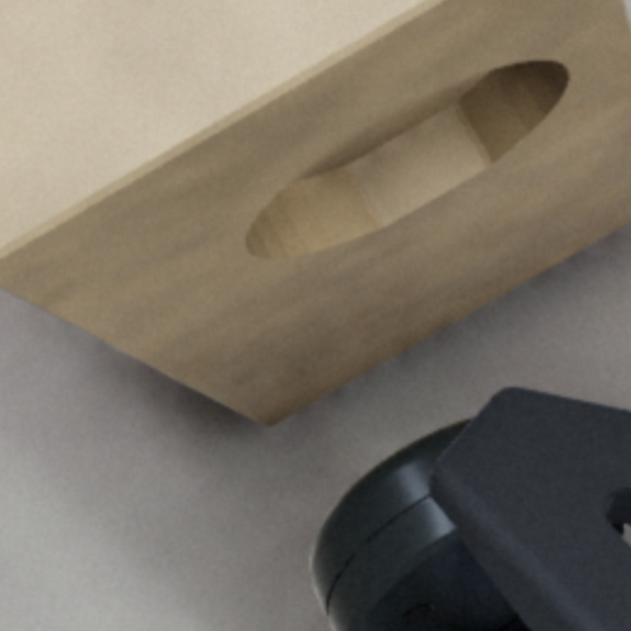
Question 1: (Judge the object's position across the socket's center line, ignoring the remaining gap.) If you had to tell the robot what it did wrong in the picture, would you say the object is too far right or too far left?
I'd say it's too far left.

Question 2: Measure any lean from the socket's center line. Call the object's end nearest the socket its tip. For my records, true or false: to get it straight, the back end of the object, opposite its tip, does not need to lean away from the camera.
False

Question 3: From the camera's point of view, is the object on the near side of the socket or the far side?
The far side.

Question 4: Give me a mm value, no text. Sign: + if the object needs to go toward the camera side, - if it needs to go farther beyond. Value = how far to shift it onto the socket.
12

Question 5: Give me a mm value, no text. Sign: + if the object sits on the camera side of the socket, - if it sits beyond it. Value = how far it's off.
-12
